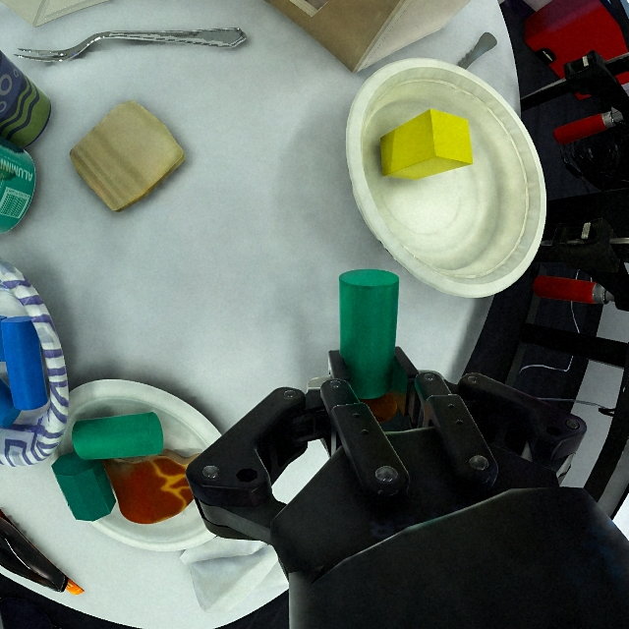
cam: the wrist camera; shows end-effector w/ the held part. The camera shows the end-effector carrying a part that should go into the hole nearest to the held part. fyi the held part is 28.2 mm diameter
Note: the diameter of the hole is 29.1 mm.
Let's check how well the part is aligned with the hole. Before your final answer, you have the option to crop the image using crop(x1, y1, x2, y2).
crop(240, 200, 500, 460)
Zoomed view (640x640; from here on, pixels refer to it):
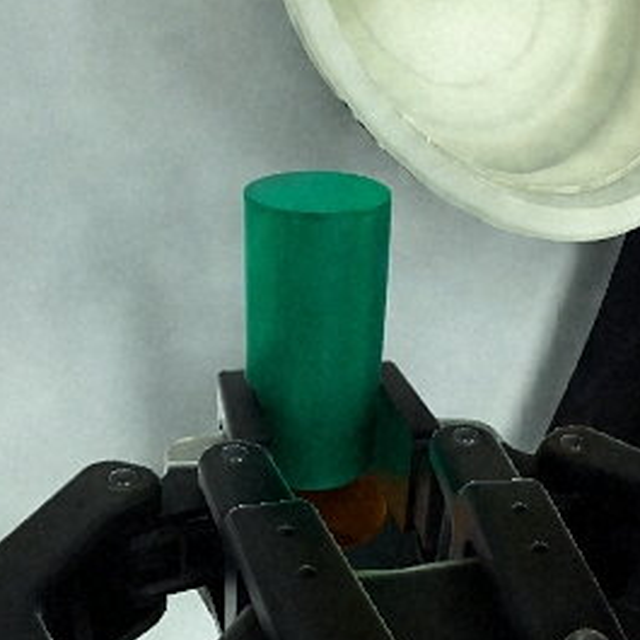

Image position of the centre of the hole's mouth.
(319,503)

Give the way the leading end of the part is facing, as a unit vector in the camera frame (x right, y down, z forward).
[0.04, 0.92, 0.39]

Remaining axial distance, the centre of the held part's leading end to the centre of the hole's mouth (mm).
8 mm

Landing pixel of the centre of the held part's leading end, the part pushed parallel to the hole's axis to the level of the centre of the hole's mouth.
(308,479)

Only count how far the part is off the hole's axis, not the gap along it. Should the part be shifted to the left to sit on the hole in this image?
No

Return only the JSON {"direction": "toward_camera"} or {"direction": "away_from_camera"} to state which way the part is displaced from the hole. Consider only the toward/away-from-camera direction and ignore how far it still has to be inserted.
{"direction": "away_from_camera"}

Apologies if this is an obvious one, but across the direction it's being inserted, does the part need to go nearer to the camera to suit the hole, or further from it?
nearer

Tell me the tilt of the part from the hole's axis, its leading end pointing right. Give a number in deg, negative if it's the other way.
+0.7

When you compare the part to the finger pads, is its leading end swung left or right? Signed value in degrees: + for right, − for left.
+1.1
